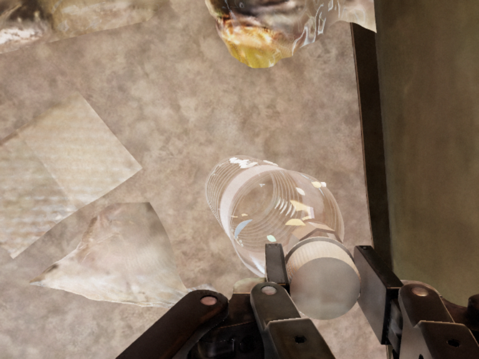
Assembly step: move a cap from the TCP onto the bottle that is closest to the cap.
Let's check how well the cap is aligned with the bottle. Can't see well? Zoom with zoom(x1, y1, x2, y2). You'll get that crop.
zoom(240, 180, 400, 340)
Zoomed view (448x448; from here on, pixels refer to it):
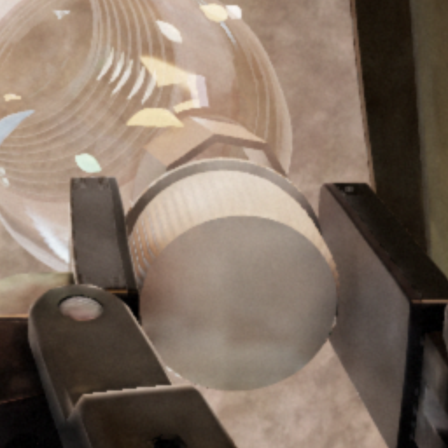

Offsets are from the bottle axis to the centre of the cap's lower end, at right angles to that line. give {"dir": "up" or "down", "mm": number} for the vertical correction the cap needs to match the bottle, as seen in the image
{"dir": "up", "mm": 2.7}

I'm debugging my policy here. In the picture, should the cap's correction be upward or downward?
Upward

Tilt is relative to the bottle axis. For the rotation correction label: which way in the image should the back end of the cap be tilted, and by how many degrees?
Right, 13°

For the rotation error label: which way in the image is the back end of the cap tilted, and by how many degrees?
Left, 13°

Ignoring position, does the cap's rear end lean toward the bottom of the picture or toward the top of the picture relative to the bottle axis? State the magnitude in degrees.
down, 6 degrees

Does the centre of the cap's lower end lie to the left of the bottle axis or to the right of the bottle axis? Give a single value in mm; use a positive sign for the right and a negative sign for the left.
-6.2

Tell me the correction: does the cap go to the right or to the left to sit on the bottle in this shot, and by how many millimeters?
To the right, 6.2 millimeters

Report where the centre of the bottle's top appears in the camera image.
[224, 205]

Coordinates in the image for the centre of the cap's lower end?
[218, 251]

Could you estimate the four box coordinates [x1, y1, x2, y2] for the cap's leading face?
[117, 157, 321, 342]

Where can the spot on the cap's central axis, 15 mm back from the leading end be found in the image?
[237, 302]

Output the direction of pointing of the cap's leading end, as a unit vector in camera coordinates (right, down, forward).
[0.02, -0.24, 0.97]

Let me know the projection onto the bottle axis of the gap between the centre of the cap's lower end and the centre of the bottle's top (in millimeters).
12.4 mm

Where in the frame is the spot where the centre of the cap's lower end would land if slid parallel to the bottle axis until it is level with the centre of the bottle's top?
[188, 224]

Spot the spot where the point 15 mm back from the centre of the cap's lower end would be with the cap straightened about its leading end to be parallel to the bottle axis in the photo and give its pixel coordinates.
[261, 291]

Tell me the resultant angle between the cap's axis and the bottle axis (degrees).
14 degrees
